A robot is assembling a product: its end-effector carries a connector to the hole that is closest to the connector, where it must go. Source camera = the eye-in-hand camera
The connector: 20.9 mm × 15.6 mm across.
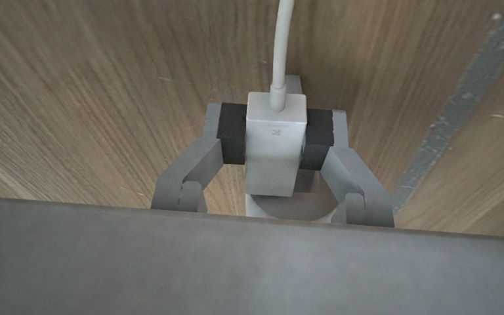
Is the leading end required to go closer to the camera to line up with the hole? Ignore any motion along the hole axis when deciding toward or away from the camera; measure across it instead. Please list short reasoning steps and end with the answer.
Leading end at [269, 181], hole at [295, 176]
Gap along the axis ≈ 2.8 mm
Pushed straight in, it lands at [268, 184]
Its miss has a component of 11.8 px closer to the camera
Scale that way ≈ 1.85 px/mm
Offset = 11.8 / 1.85 = 6.4 mm
Answer: no
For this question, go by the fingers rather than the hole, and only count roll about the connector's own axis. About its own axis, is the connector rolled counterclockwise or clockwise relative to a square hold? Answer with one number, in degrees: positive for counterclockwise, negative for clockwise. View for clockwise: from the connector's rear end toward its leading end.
1
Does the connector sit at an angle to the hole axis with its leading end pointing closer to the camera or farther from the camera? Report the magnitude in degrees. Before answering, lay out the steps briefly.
If it were straight, the connector would be seen about 30° from end-on
It's seen about 32° from end-on
Its rear end leans 32 - 30 = 2° farther from the camera, so its leading end points closer to the camera
Answer: 2° closer
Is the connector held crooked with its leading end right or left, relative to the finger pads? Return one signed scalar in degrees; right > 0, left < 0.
1
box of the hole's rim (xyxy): [271, 160, 320, 193]
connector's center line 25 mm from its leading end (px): [272, 148]
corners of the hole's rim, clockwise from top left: [271, 160], [318, 161], [320, 193], [271, 191]
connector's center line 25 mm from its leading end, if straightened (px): [271, 149]
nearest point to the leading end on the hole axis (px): [295, 173]
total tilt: 2°
